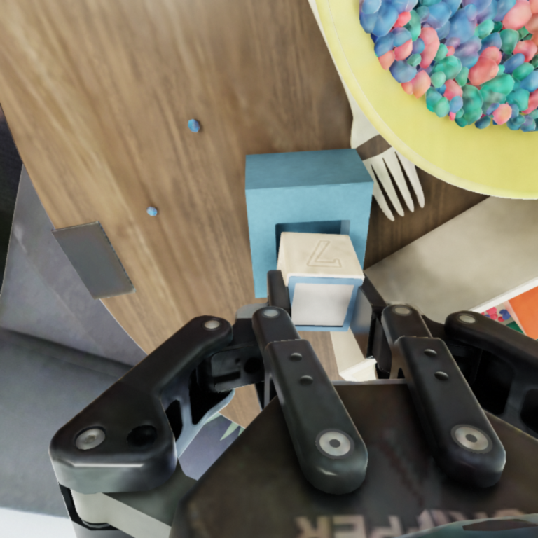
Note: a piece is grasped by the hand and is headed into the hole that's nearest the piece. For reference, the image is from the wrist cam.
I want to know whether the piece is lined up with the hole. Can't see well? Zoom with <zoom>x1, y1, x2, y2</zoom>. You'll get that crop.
<zoom>220, 170, 390, 340</zoom>
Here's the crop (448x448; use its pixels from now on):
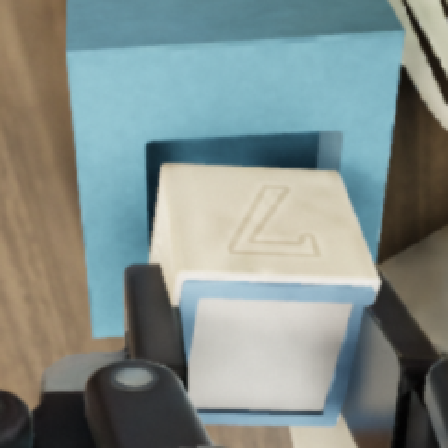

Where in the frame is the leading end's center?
(237, 238)

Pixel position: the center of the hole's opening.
(242, 217)

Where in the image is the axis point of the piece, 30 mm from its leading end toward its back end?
(266, 358)

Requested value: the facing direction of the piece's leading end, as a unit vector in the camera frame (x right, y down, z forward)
[-0.06, -0.62, 0.78]

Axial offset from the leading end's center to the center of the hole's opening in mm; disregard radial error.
6.6 mm

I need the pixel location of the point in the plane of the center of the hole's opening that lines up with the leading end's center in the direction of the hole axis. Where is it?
(232, 215)

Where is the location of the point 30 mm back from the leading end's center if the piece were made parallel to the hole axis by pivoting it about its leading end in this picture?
(261, 358)

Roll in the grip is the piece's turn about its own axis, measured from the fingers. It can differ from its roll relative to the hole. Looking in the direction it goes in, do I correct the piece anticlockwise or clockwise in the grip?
anticlockwise

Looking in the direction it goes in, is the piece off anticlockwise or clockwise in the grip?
clockwise

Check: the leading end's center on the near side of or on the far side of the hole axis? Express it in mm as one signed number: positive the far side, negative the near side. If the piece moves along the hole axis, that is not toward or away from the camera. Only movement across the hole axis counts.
-0.7

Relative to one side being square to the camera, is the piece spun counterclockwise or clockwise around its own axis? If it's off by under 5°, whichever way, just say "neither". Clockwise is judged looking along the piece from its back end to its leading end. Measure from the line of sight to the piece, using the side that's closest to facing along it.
clockwise

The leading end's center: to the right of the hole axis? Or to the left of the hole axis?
left

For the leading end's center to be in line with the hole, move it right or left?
right

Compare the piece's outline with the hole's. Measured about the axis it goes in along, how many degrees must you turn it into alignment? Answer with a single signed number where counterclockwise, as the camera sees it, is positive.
+8 degrees

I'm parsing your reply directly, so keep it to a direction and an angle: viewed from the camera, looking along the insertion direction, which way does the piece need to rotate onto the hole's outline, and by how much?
counterclockwise 8°

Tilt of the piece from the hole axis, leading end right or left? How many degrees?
left, 1°
